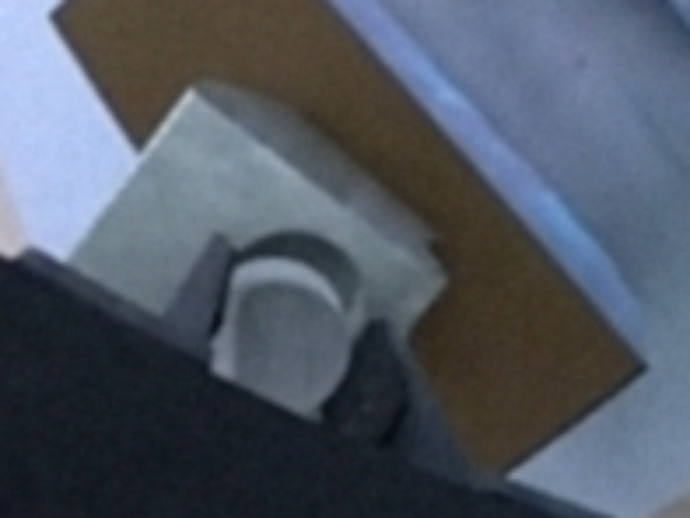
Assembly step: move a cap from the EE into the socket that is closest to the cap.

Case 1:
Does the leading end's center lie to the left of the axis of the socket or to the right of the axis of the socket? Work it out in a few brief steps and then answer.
Leading end at [273, 323], socket at [291, 300]
Gap along the axis ≈ 7.6 mm
Pushed straight in, it lands at [273, 312]
Its miss has a component of 18.5 px left
Scale that way ≈ 4.23 px/mm
Offset = 18.5 / 4.23 = 4.4 mm
Answer: Left
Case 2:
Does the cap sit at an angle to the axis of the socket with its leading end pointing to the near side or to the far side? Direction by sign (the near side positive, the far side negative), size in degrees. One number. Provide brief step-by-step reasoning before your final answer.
If it were straight, the cap would be seen about 21° from end-on
It's seen about 21° from end-on
Its back end leans 21 - 21 = 0°
Answer: 0
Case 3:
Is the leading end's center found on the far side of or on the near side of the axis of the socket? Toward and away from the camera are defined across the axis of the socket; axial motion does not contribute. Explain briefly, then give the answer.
Leading end at [273, 323], socket at [291, 300]
Gap along the axis ≈ 7.6 mm
Pushed straight in, it lands at [273, 312]
Its miss has a component of 11.4 px to the far side
Scale that way ≈ 3.91 px/mm
Offset = 11.4 / 3.91 = 2.9 mm
Answer: Far side
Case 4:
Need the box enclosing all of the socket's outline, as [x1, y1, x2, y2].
[218, 230, 364, 366]
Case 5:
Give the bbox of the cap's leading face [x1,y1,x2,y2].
[204, 259, 342, 385]
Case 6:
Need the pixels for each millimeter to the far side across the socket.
3.9
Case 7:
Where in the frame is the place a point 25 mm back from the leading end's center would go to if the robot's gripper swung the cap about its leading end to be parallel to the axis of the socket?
[273, 367]
